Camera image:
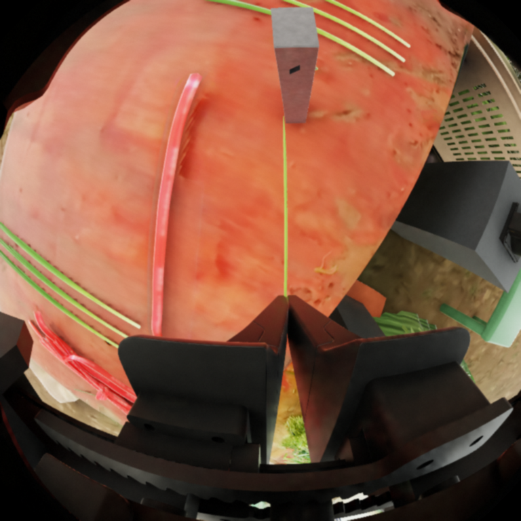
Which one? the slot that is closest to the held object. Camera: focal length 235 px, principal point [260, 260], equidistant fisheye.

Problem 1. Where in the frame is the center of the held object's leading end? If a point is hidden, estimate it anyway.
[283, 115]
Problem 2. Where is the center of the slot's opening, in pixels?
[294, 69]
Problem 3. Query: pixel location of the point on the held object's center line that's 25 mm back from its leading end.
[285, 167]
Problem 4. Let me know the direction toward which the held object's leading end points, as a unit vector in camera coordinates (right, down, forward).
[-0.01, -0.98, -0.18]
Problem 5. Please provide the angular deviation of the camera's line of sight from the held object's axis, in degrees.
65
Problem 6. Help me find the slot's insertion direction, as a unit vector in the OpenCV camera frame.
[-0.04, -0.95, -0.31]
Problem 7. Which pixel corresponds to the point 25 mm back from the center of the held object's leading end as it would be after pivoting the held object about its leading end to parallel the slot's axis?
[285, 169]
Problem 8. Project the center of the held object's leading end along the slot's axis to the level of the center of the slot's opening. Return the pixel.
[281, 73]
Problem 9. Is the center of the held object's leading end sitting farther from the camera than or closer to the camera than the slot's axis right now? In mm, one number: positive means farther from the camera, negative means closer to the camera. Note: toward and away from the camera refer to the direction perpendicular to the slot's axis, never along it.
3.8
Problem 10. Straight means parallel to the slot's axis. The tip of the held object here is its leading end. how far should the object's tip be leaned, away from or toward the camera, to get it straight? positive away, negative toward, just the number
-8°
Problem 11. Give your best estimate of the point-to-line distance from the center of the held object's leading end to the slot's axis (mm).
7.3
